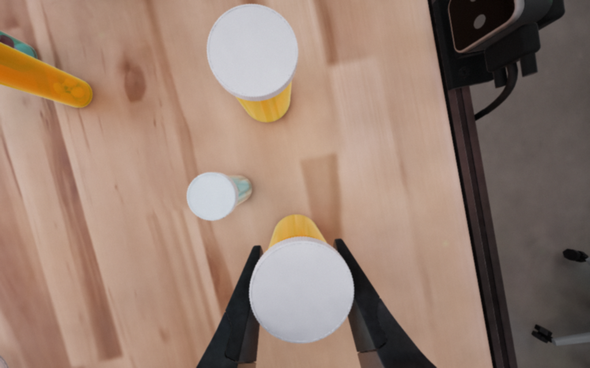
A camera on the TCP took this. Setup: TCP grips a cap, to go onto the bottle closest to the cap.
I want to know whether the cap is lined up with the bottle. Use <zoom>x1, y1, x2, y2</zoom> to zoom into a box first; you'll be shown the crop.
<zoom>210, 180, 380, 350</zoom>
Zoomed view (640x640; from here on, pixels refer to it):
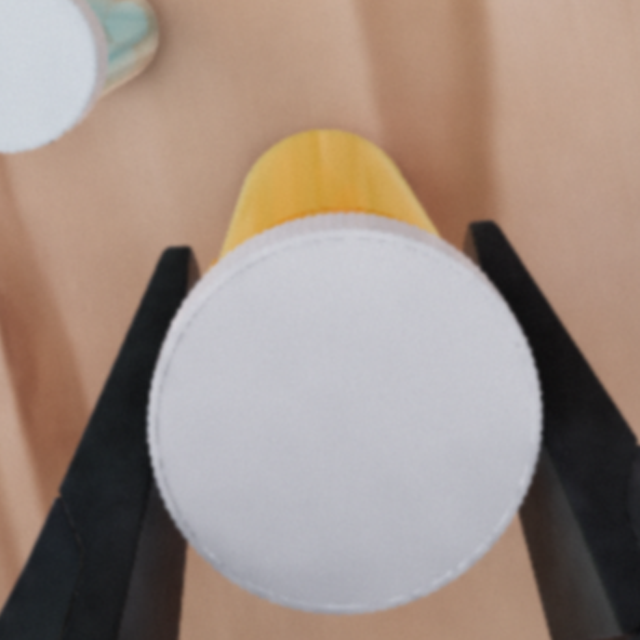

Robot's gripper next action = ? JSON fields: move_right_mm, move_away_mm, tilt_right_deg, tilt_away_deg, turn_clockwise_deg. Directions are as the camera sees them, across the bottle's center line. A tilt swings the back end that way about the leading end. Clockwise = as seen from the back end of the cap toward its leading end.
{"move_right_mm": 0.4, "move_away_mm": 1.9, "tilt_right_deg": 0, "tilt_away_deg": 0, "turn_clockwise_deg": 0}
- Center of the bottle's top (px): (341, 350)
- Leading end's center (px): (343, 395)
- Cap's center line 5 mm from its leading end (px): (346, 418)
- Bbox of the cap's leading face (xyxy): [156, 212, 527, 576]
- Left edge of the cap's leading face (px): (156, 421)
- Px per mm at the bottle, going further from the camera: 6.8
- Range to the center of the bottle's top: 12.2 cm
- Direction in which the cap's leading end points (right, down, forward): [-0.04, -0.04, 1.00]
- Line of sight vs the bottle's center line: 26.1 degrees
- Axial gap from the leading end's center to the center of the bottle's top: 15.4 mm
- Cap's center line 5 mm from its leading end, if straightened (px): (346, 418)
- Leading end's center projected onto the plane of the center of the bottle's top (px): (336, 338)
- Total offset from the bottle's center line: 1.9 mm
